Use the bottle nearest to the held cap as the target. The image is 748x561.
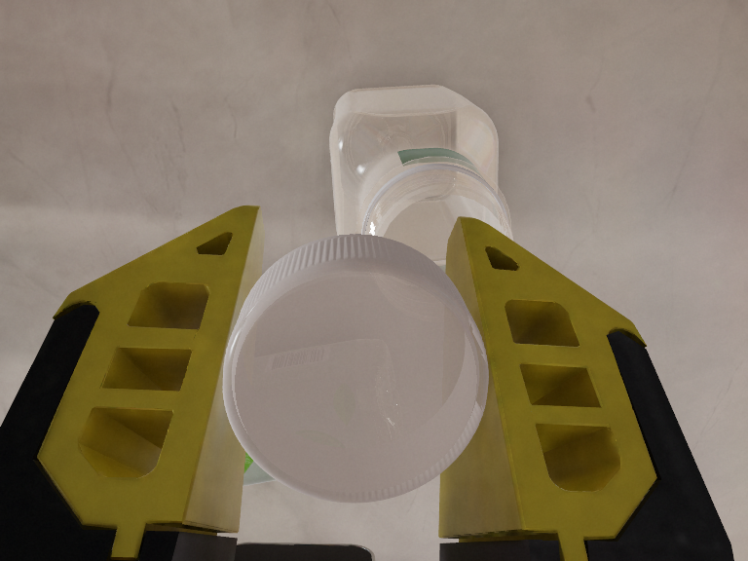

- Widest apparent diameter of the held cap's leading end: 237 px
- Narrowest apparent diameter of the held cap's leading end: 219 px
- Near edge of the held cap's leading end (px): (325, 237)
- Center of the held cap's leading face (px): (354, 349)
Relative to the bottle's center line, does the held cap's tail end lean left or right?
Right
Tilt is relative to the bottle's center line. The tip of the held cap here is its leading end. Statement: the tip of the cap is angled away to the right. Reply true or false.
false
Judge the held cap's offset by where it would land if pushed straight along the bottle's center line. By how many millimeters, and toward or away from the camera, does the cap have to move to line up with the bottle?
7.7 mm away from the camera.
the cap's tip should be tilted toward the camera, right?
yes
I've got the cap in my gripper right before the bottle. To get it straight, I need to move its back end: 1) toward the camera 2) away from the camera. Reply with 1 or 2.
2
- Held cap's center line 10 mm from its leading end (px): (356, 374)
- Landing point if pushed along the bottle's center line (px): (352, 249)
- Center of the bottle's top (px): (443, 258)
